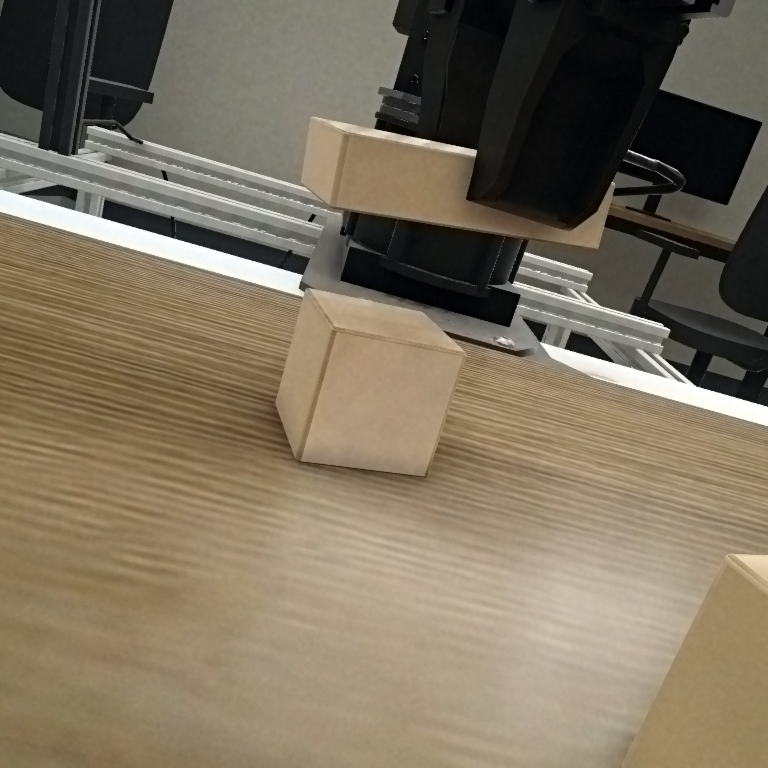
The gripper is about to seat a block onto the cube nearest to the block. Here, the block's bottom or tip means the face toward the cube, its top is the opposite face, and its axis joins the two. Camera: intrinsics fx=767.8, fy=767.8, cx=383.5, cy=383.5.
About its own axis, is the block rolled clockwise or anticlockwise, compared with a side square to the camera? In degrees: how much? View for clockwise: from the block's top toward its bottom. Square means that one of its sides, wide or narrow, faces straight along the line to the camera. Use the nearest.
24° anticlockwise
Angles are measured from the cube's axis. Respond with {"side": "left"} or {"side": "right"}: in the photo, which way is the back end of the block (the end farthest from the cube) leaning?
{"side": "left"}
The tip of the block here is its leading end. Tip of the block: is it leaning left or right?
Right.
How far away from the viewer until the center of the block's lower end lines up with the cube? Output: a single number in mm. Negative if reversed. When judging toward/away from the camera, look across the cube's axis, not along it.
-6
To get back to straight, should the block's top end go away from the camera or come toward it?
Away
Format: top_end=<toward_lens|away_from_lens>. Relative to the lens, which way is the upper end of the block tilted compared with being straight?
top_end=toward_lens
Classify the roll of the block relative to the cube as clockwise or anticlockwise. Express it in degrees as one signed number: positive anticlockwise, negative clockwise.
1
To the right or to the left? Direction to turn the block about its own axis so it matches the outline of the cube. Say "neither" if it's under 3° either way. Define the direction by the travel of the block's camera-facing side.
neither
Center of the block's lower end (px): (449, 217)
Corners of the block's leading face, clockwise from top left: (299, 183), (538, 224), (601, 251), (330, 208)
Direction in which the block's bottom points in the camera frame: [-0.20, 0.92, 0.34]
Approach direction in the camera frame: [-0.28, 0.91, 0.31]
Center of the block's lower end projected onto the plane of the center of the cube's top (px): (416, 321)
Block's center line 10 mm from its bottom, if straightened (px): (463, 171)
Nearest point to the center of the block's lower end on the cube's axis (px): (415, 210)
